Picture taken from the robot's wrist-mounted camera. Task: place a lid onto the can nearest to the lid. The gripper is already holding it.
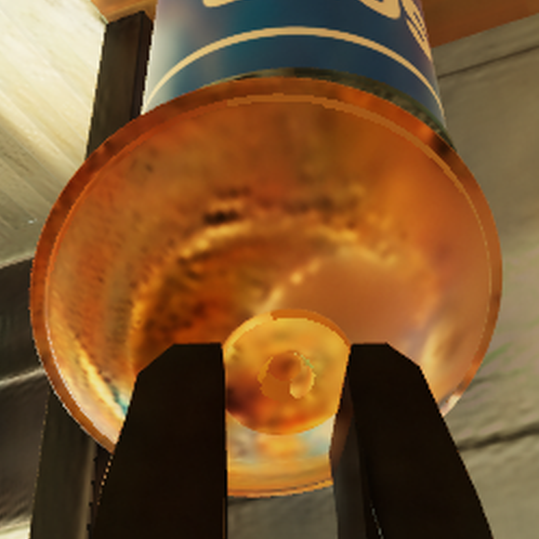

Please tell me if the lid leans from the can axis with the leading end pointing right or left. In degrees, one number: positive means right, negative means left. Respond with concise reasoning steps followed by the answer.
Leading end at (277, 302)
20 mm back along its center line: (285, 364)
If it were straight, that would be at (279, 405)
The difference has a component of 7.3 px right
At about 6.23 px/mm, that's 7.3 / 6.23 = 1.2 mm
Its back end leans asin(1.2 / 20) = 3° that way, so its leading end points left
Final answer: -3
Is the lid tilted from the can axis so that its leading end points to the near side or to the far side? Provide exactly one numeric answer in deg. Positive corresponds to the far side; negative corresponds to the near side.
28
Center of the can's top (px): (297, 198)
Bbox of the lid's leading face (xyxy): [31, 76, 501, 493]
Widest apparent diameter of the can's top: 338 px
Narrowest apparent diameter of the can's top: 215 px
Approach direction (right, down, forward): [-0.10, -0.73, 0.68]
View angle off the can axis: 50°
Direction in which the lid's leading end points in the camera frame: [-0.18, -0.31, 0.93]
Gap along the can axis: 24.9 mm
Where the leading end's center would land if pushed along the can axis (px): (276, 196)
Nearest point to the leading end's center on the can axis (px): (300, 303)
